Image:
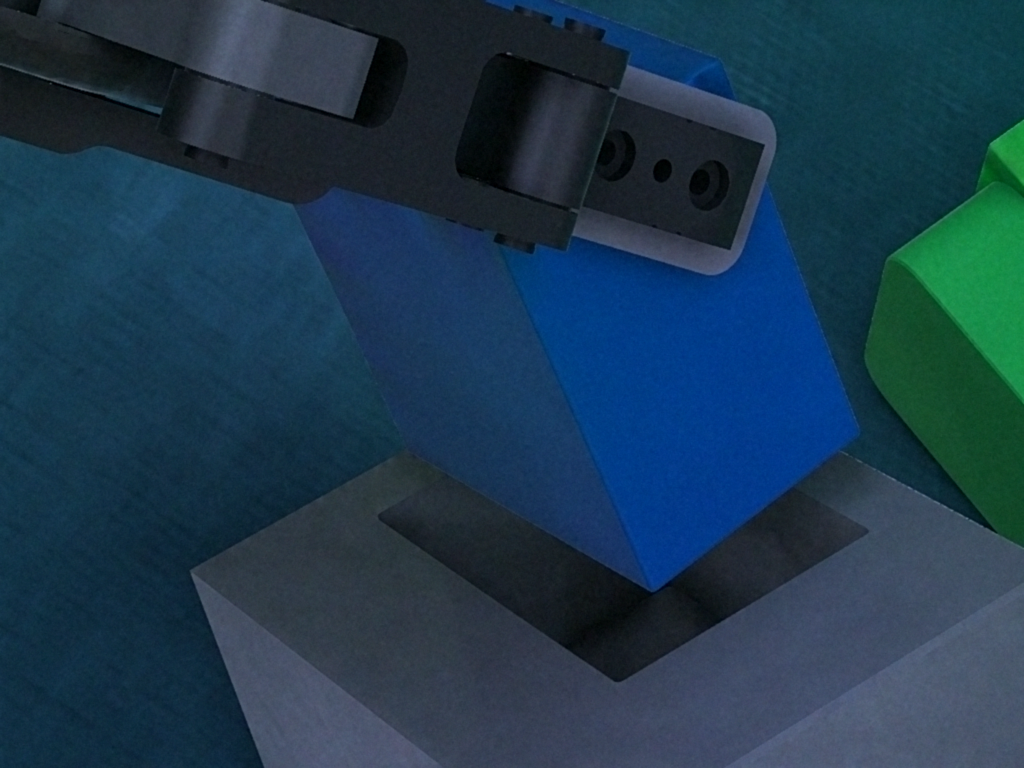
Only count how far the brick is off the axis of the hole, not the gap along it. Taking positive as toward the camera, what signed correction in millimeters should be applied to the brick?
+3.2 mm
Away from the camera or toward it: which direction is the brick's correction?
Toward the camera.
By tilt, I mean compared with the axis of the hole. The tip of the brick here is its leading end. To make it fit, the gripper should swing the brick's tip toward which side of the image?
Left
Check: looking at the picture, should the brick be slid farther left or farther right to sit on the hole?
Farther left
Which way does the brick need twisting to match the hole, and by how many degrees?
Clockwise, 2°
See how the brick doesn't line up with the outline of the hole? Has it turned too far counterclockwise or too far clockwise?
counterclockwise
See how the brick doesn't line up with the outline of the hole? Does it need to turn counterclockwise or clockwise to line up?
clockwise
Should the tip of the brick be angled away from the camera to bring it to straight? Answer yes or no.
no
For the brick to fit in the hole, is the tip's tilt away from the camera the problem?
Yes
